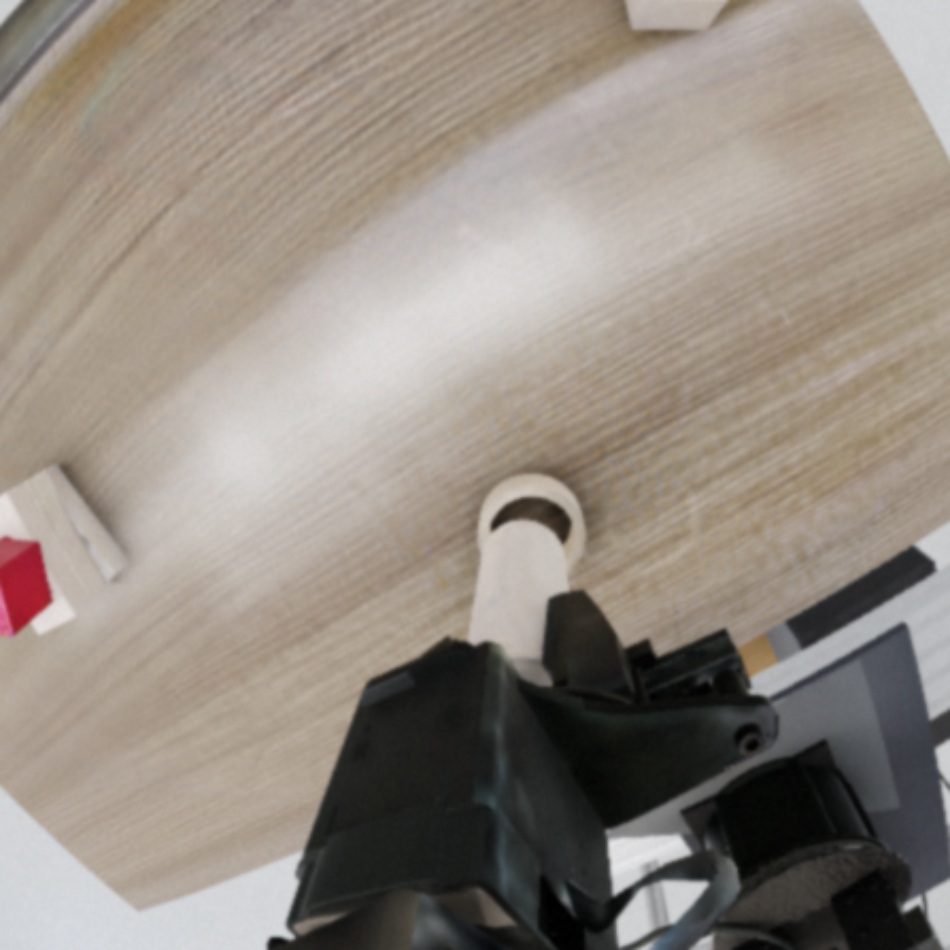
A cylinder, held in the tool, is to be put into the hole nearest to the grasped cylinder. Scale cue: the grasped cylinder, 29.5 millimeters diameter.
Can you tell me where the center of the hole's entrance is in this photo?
(531, 537)
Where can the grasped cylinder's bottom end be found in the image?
(523, 558)
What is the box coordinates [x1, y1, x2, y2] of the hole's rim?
[488, 496, 574, 576]
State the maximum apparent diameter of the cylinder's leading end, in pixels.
82 px
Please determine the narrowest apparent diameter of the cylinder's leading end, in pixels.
76 px
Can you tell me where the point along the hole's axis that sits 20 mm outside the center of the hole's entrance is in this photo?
(533, 558)
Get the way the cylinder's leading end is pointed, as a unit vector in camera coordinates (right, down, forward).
[0.07, -0.43, 0.90]
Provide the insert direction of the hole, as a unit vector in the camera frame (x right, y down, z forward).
[0.05, -0.44, 0.90]
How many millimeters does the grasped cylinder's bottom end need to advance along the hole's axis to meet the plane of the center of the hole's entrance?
14.6 mm
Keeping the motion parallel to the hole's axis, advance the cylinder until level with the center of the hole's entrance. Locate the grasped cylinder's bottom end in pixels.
(522, 543)
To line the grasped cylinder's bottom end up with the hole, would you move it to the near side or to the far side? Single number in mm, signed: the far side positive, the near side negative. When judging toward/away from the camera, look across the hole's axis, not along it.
-2.2
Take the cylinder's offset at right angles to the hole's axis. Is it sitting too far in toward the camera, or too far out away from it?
Too far out away from it
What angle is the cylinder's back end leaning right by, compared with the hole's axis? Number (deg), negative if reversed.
-1
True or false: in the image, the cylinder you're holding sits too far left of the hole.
True
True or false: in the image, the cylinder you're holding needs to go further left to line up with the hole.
False
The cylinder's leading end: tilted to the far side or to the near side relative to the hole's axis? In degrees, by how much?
far side, 1°
